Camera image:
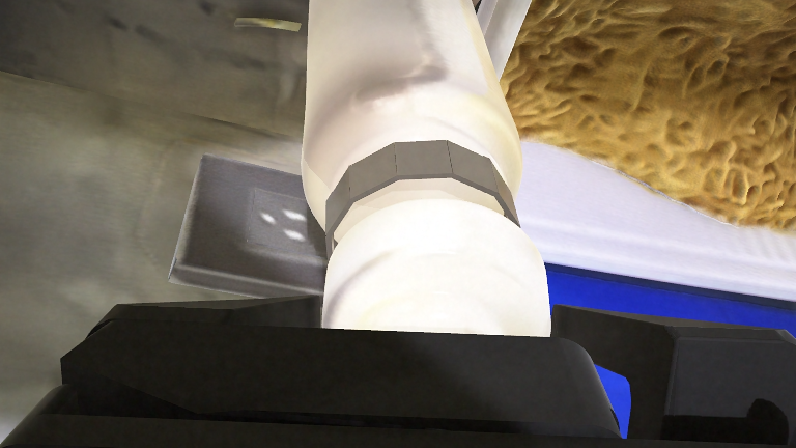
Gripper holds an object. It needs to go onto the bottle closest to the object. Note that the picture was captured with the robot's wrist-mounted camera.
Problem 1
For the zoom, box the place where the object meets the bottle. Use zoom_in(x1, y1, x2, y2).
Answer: zoom_in(250, 68, 630, 448)
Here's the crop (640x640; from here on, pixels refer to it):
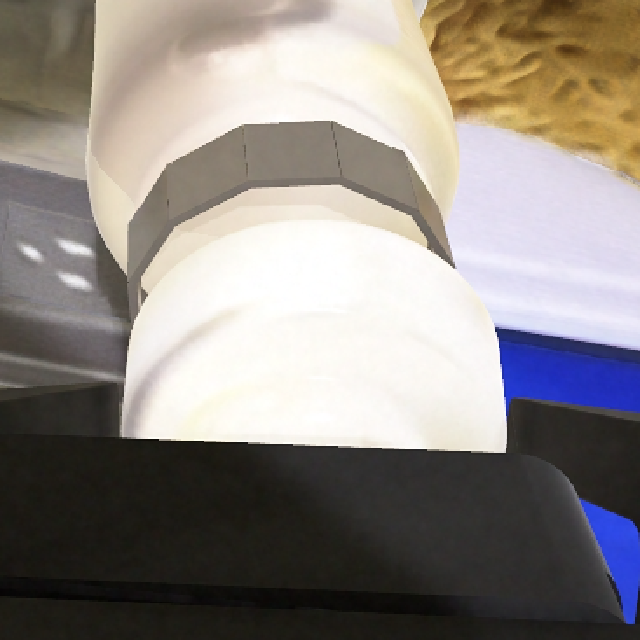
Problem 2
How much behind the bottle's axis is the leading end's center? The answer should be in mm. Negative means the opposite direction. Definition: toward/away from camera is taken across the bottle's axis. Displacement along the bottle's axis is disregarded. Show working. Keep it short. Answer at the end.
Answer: Leading end at x=313, y=365, bottle at x=291, y=308
Gap along the axis ≈ 11.7 mm
Pushed straight on, it lands at x=306, y=310
Its miss has a component of 4.2 px away from the viewer
Scale that way ≈ 4.78 px/mm
Offset = 4.2 / 4.78 = 0.9 mm
So: 0.9
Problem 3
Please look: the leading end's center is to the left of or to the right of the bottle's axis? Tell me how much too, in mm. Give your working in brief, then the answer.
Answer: Leading end at x=313, y=365, bottle at x=291, y=308
Gap along the axis ≈ 11.7 mm
Pushed straight on, it lands at x=306, y=310
Its miss has a component of 13.9 px to the right
Scale that way ≈ 6.6 px/mm
Offset = 13.9 / 6.6 = 2.1 mm
So: Right, 2.1 mm
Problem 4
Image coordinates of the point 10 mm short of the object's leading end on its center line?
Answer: x=313, y=418
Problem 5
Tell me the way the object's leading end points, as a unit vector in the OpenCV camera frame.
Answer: [0.04, -0.67, 0.75]
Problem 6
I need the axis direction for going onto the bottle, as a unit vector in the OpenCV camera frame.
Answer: [-0.06, -0.66, 0.75]
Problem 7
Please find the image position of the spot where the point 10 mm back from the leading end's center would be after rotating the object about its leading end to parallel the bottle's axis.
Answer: x=321, y=417
